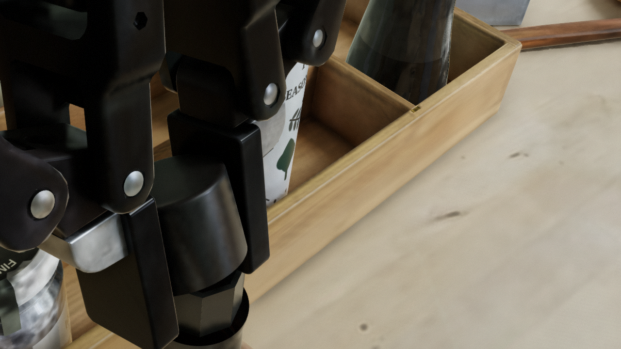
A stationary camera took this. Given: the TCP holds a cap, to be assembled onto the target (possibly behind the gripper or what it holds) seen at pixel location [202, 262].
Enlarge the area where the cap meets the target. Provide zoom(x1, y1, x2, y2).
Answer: zoom(70, 89, 330, 349)
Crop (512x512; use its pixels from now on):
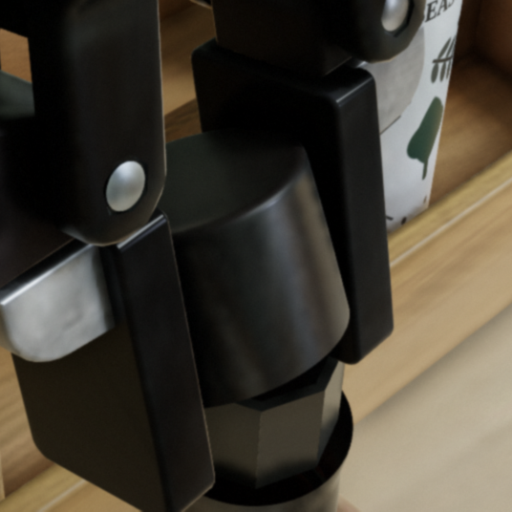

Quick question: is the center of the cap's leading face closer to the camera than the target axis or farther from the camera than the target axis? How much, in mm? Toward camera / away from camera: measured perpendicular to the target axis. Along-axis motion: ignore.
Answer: Closer, 12 mm

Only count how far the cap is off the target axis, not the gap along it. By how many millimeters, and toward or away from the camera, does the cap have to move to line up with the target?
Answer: 12 mm away from the camera.

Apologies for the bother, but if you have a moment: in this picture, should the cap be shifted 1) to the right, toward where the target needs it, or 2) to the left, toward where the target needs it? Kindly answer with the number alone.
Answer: 1

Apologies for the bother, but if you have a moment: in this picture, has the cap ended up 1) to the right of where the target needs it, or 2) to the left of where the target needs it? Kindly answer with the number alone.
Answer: 2

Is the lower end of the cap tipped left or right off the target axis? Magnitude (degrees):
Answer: Right, 20°

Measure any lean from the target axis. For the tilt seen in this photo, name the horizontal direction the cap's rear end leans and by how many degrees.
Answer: Left, 20°

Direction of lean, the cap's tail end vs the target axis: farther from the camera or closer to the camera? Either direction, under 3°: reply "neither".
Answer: Farther

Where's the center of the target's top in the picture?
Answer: (260, 340)

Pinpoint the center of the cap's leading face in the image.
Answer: (237, 340)

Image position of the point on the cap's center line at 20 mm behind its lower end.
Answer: (182, 183)

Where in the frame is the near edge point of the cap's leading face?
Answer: (217, 407)

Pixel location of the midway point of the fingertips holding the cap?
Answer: (223, 393)

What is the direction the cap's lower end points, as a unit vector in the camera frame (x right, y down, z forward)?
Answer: [0.23, 0.88, 0.42]

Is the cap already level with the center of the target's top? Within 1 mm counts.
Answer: No

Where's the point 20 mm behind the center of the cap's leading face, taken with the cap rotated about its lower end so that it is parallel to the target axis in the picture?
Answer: (244, 215)
